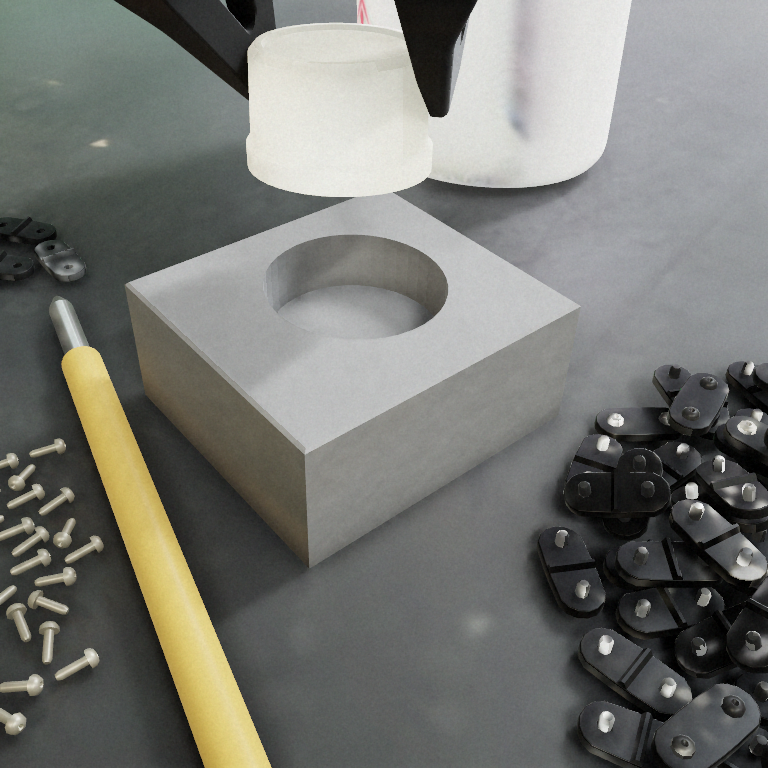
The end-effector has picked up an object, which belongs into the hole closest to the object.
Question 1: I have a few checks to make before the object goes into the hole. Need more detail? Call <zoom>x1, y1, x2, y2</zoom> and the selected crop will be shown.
<zoom>110, 0, 570, 460</zoom>
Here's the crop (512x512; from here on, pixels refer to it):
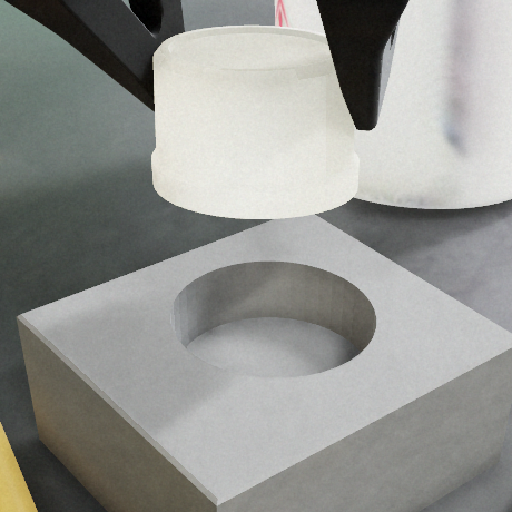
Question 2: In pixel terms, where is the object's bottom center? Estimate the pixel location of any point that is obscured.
[256, 184]
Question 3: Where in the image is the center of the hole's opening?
[273, 314]
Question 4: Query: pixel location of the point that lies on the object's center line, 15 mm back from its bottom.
[254, 106]
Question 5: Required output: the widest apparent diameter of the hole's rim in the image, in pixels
206
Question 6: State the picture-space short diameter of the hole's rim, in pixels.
117
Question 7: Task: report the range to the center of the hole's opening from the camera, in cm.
21.5 cm
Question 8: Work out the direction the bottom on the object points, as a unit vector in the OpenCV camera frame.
[0.00, 0.83, 0.56]
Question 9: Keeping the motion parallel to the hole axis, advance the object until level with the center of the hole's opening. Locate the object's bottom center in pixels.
[256, 309]
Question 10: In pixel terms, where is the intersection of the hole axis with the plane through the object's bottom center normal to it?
[274, 189]
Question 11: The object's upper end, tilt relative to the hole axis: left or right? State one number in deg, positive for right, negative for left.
-1.2
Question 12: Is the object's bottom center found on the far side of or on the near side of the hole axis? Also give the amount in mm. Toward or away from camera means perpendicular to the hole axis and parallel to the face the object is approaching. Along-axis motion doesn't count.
2 mm to the far side
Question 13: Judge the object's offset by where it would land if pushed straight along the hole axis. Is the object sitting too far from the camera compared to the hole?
Yes
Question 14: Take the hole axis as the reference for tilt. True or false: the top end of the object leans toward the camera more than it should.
False
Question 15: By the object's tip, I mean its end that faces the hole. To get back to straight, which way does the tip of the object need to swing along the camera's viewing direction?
Away from the camera
